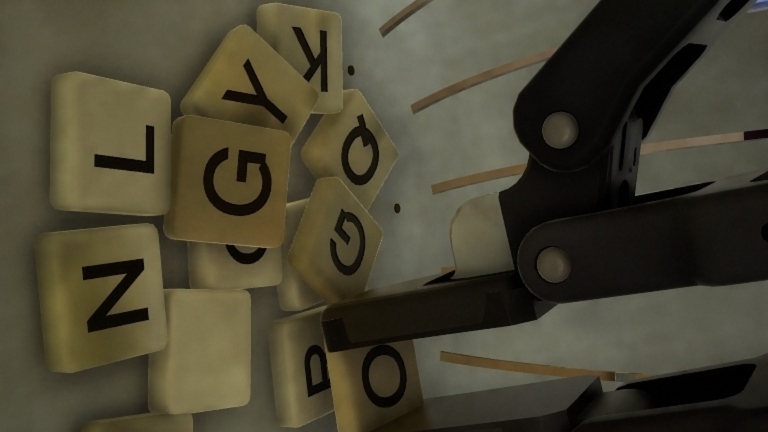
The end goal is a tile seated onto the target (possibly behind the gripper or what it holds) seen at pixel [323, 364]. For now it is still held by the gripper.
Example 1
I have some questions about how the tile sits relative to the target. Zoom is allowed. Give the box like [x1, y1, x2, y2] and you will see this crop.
[270, 242, 460, 432]
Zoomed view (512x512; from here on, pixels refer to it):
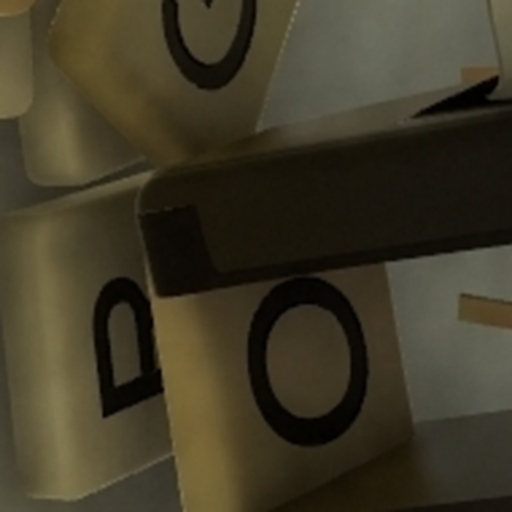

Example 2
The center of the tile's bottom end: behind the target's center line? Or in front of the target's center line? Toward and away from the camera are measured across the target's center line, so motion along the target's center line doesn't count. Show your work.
Leading end at [260, 362], target at [143, 329]
Gap along the axis ≈ 8.1 mm
Pushed straight on, it lands at [161, 358]
Its miss has a component of 19.5 px away from the viewer
Scale that way ≈ 8.74 px/mm
Offset = 19.5 / 8.74 = 2.2 mm
Answer: behind

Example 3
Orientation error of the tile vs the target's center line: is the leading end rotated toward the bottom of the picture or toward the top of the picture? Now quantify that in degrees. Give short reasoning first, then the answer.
Leading end at [260, 362]
10 mm back along its center line: [372, 351]
If it were straight, that would be at [390, 368]
The difference has a component of 16.5 px toward the top of the picture
At about 15.93 px/mm, that's 16.5 / 15.93 = 1.0 mm
Its rear end leans asin(1.0 / 10) = 6° that way, so its leading end points toward the bottom of the picture
Answer: 6° down

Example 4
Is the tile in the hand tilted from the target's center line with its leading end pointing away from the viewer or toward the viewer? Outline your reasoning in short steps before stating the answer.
If it were straight, the tile would be seen about 56° from end-on
It's seen about 46° from end-on
Its rear end leans 56 - 46 = 10° toward the viewer, so its leading end points away from the viewer
Answer: away

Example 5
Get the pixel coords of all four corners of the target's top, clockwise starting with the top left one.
[41, 216], [209, 166], [235, 432], [71, 508]

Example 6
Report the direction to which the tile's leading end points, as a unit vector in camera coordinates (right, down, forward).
[-0.73, 0.19, 0.66]

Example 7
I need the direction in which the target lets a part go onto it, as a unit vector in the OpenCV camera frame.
[-0.84, 0.06, 0.54]

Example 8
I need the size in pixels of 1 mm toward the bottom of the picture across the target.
15.1

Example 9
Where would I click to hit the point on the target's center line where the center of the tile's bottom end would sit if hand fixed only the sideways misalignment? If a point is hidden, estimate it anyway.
[242, 333]

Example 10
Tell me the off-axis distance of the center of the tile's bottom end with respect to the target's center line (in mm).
2.9
